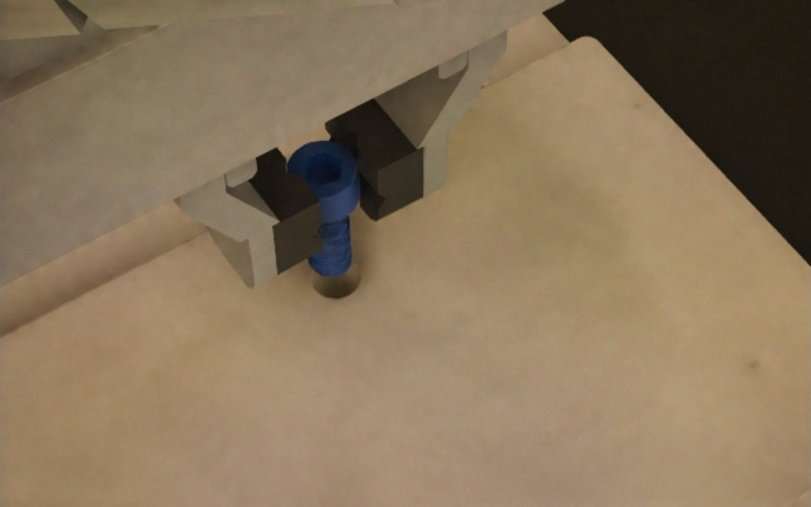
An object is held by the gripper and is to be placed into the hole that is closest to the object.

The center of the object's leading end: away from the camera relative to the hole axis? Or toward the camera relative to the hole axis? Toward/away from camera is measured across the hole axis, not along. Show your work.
Bottom at (330, 259), hole at (335, 277)
Gap along the axis ≈ 2.2 mm
Pushed straight in, it lands at (330, 266)
Its miss has a component of 11.1 px away from the camera
Scale that way ≈ 4.41 px/mm
Offset = 11.1 / 4.41 = 2.5 mm
Answer: away
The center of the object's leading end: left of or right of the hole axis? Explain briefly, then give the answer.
Bottom at (330, 259), hole at (335, 277)
Gap along the axis ≈ 2.2 mm
Pushed straight in, it lands at (330, 266)
Its miss has a component of 4.5 px left
Scale that way ≈ 5.34 px/mm
Offset = 4.5 / 5.34 = 0.8 mm
Answer: left
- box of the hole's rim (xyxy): [311, 257, 360, 297]
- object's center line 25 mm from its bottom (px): (321, 178)
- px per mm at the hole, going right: 5.4
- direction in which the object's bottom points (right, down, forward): [0.03, 0.57, 0.82]
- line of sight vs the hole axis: 34°
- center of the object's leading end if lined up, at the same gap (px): (335, 270)
